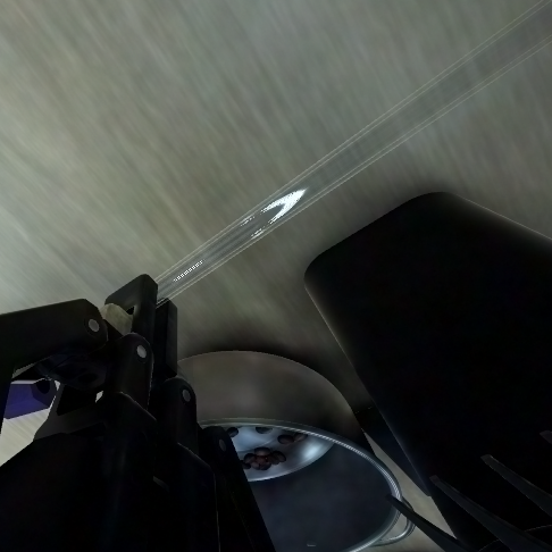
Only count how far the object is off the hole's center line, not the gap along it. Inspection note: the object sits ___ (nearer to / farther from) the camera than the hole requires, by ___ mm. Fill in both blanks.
Nearer to, 2 mm
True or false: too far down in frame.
False
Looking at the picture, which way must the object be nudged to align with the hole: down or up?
Down
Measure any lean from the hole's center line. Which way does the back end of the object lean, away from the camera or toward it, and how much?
Toward the camera, 4 degrees.
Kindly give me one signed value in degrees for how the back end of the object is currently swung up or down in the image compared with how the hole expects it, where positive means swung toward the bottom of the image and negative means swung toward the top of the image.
-14°
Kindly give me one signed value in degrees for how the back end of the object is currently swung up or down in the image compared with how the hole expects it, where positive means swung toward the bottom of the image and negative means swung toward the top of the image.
-14°
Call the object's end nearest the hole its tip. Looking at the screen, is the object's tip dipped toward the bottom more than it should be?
Yes
